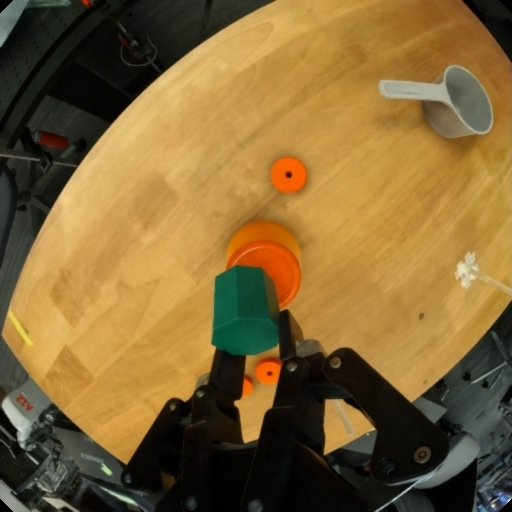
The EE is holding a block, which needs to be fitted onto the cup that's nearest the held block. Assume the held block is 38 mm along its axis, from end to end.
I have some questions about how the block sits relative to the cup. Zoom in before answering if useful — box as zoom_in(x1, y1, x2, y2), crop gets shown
zoom_in(180, 210, 350, 380)
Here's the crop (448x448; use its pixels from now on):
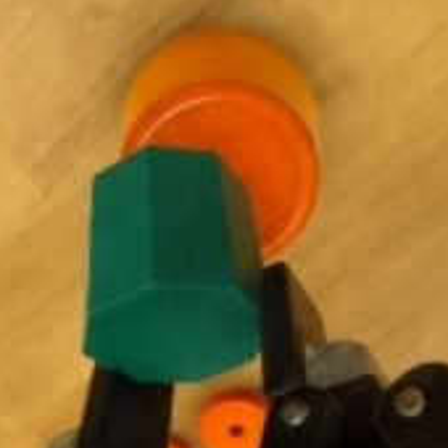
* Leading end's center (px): [167, 204]
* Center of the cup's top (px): [218, 185]
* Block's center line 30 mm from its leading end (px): [174, 307]
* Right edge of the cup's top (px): [312, 198]
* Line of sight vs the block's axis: 47°
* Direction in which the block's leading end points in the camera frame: [-0.09, -0.63, 0.77]

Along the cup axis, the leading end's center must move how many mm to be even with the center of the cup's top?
Hard to tell at this size: roughly 14 to 32 mm. A closer look would settle it.
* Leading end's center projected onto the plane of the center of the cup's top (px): [174, 178]

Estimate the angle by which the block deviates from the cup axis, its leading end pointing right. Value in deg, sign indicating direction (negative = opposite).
-11

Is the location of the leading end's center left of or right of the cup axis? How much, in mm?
Left, 12 mm

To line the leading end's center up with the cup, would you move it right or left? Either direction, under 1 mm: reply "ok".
Right

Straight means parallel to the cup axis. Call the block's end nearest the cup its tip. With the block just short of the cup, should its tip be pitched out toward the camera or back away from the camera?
Back away from the camera

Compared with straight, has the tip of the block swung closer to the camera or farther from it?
closer
